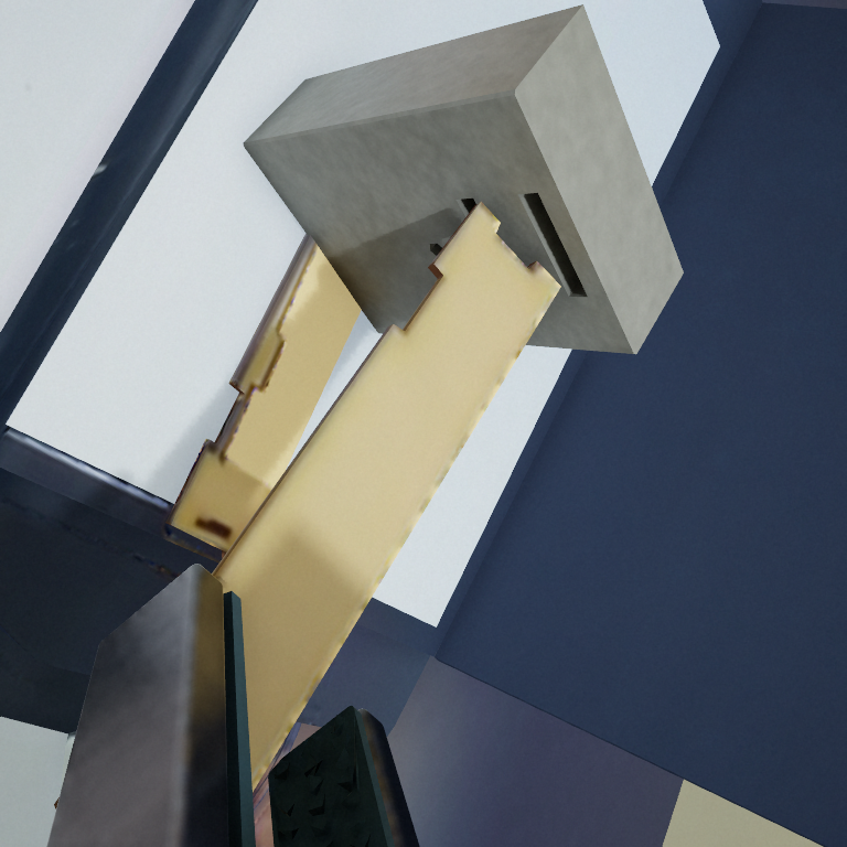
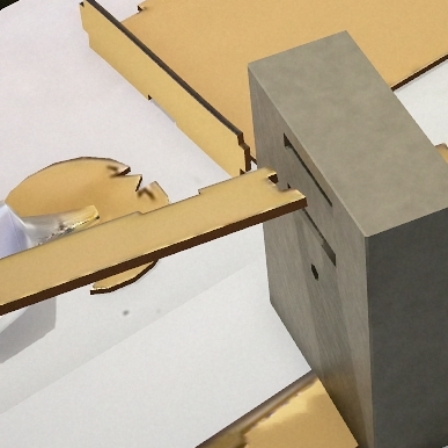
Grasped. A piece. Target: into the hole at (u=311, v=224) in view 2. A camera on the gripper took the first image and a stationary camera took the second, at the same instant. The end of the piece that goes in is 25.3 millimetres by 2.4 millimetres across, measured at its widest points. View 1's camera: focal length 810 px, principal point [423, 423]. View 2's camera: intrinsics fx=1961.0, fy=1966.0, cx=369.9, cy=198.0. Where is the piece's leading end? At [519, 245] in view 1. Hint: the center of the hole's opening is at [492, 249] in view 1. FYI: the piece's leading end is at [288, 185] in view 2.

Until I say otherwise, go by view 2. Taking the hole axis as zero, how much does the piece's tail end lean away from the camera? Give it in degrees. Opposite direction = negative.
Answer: -1
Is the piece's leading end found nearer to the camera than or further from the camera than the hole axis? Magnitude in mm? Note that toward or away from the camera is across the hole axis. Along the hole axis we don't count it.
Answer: 5.9 mm nearer
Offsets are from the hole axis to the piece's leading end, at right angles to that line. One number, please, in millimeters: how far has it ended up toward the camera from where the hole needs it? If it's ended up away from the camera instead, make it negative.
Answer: +5.9 mm
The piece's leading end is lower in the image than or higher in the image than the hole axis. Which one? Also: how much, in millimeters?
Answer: 10.8 mm higher
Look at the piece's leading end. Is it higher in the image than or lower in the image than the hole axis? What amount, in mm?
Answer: 10.8 mm higher
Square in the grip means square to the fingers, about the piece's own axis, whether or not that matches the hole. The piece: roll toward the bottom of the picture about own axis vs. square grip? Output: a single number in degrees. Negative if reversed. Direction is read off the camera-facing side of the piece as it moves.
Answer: -9
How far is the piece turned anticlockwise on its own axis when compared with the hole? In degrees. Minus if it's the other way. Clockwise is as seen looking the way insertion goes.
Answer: 22
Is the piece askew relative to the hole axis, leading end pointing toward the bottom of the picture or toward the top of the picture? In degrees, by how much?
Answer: 1° down
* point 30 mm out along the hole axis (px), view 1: [421, 346]
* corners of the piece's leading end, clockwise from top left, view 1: [474, 205], [481, 201], [562, 285], [555, 288]
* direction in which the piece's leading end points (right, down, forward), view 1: [0.50, -0.77, 0.40]
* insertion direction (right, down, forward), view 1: [0.52, -0.76, 0.39]
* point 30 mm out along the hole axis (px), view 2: [197, 266]
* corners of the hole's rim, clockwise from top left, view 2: [287, 182], [335, 254], [336, 268], [288, 196]
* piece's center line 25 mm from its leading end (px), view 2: [192, 218]
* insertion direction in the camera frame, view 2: [0.90, -0.33, 0.29]
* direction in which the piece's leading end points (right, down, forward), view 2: [0.90, -0.32, 0.31]
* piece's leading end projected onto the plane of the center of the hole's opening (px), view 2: [302, 180]
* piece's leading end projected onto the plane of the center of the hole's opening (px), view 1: [527, 234]
